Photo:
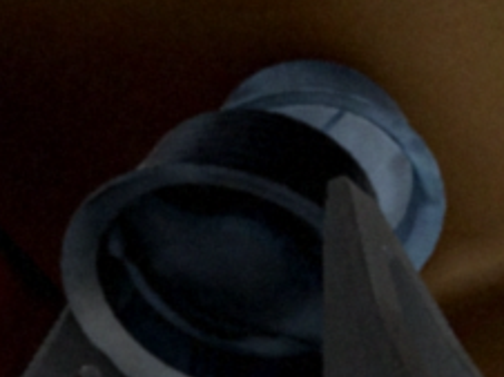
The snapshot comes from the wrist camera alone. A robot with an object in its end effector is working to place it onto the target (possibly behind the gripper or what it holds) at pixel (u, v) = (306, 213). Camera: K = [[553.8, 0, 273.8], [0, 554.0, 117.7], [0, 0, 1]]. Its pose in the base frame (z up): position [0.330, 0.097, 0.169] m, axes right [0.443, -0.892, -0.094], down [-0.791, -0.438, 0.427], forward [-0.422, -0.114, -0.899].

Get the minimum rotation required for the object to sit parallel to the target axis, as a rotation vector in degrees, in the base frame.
[5, 6, 0]
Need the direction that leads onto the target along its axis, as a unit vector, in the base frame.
[0.00, 0.00, -1.00]
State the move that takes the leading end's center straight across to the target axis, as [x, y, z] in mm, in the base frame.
[3.3, -12.3, 0.0]
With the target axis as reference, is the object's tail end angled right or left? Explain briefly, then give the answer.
Leading end at x=260, y=214
30 mm back along its center line: x=228, y=295
If it were straight, that would be at x=244, y=292
The difference has a component of 16.6 px left
At about 4.41 px/mm, that's 16.6 / 4.41 = 3.8 mm
Its tail end leans asin(3.8 / 30) = 7° that way, so its leading end points right
Answer: left
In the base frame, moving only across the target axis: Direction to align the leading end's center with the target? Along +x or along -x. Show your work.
Move right ≈ 12.7 mm, along [0.35, -0.94, 0.00]
Move to the far side ≈ 1.2 mm, along [-0.94, -0.35, 0.00]
x: 12.7 × 0.35 + 1.2 × -0.94 = 3.3 mm
Answer: +x
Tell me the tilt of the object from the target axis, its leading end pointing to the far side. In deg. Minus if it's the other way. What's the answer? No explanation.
-4
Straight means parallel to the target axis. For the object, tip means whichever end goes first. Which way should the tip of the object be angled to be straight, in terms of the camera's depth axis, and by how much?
Away from the camera, 4°
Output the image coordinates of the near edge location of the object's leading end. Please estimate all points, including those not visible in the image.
x=270, y=108
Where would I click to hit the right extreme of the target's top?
x=443, y=232
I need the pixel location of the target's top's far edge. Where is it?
x=291, y=314
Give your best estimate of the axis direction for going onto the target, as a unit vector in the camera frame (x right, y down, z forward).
[0.09, -0.43, 0.90]
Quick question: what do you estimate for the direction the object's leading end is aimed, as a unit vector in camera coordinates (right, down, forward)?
[0.22, -0.46, 0.86]
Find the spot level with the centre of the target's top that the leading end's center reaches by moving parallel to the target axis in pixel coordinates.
x=262, y=203
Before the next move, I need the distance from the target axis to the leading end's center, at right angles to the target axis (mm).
12.8
